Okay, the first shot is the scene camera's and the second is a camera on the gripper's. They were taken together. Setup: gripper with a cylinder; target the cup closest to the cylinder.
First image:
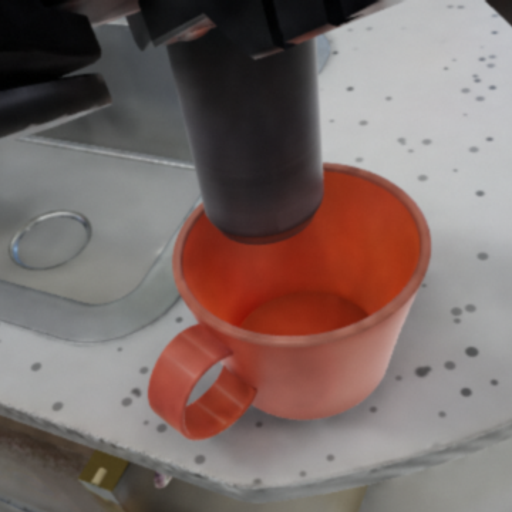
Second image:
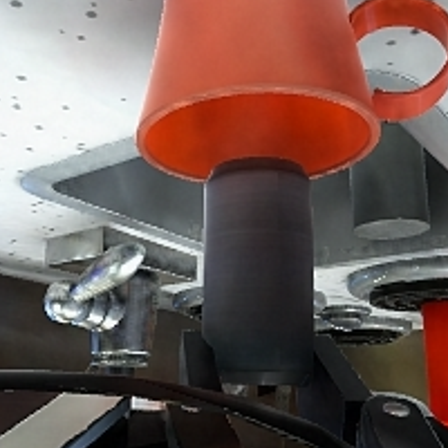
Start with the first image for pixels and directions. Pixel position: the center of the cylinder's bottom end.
(265, 211)
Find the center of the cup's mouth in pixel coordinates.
(297, 242)
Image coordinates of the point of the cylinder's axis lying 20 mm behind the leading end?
(253, 130)
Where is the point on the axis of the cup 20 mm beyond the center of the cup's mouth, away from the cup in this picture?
(291, 166)
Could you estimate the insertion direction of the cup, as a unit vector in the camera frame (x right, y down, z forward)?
[0.14, 0.54, 0.83]
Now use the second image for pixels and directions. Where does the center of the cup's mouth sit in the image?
(254, 146)
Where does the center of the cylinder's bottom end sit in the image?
(257, 171)
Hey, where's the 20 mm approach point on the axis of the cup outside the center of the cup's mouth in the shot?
(256, 225)
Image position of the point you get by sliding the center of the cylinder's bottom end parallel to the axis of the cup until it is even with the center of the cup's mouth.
(257, 163)
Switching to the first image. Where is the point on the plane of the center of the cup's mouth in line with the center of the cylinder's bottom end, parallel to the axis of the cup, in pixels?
(266, 218)
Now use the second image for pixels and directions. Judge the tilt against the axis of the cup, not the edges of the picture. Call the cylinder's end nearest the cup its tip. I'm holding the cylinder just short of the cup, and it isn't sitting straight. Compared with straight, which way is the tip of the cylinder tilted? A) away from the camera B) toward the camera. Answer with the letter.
B
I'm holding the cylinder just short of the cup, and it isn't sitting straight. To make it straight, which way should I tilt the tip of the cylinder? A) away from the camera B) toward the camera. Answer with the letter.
A
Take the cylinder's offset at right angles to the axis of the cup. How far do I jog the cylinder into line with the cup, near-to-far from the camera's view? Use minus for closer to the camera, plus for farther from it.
-11.4 mm
